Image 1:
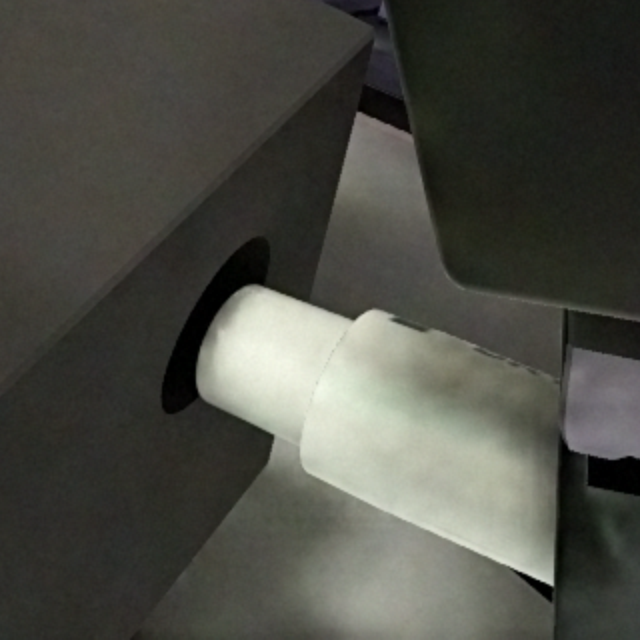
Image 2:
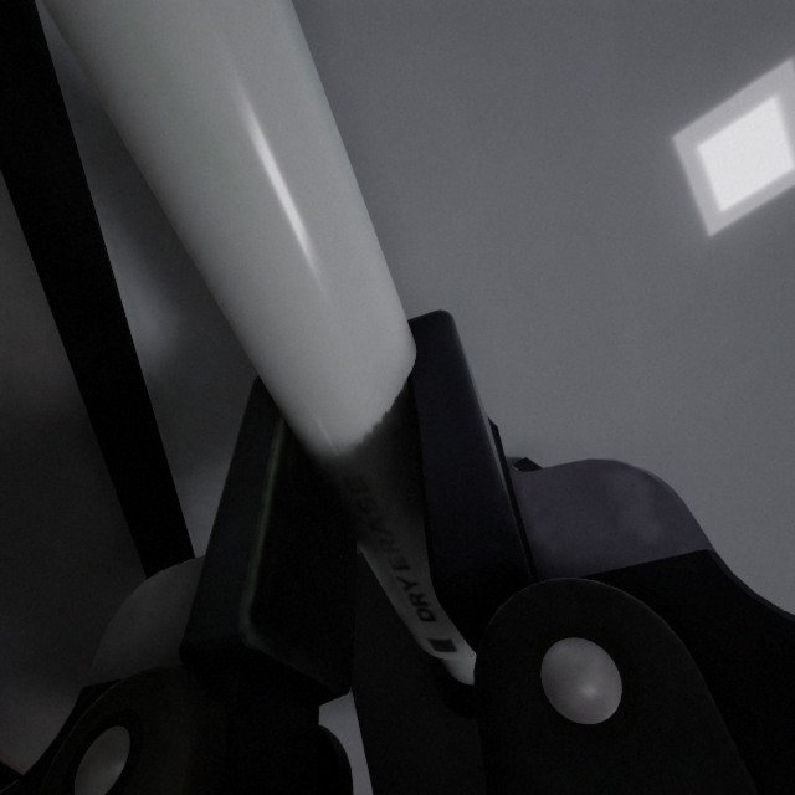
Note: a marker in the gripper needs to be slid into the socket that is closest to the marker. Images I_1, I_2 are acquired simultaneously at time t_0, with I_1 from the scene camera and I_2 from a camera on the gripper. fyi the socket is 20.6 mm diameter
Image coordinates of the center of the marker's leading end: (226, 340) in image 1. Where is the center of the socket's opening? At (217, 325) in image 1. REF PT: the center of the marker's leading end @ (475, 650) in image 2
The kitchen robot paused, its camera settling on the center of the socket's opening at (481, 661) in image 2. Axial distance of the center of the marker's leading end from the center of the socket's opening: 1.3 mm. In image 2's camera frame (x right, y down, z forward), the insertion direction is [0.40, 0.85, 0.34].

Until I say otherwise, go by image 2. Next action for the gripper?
Swing the marker's back end 8 deg away from the viewer, pivoting on its leading end. Move the marker 1.5 mm toward the viewer. Then slide it straight in.
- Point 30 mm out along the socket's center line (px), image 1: (471, 460)
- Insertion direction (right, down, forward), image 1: [-0.88, -0.43, 0.18]
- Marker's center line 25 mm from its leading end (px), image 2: (438, 570)
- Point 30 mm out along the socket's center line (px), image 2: (423, 547)
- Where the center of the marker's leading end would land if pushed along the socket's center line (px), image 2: (478, 654)
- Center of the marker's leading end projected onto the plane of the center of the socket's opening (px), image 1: (215, 334)

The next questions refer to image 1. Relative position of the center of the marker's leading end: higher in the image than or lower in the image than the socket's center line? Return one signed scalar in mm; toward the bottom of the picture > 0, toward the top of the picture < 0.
1.0

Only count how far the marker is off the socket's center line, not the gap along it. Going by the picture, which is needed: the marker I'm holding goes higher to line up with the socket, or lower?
higher
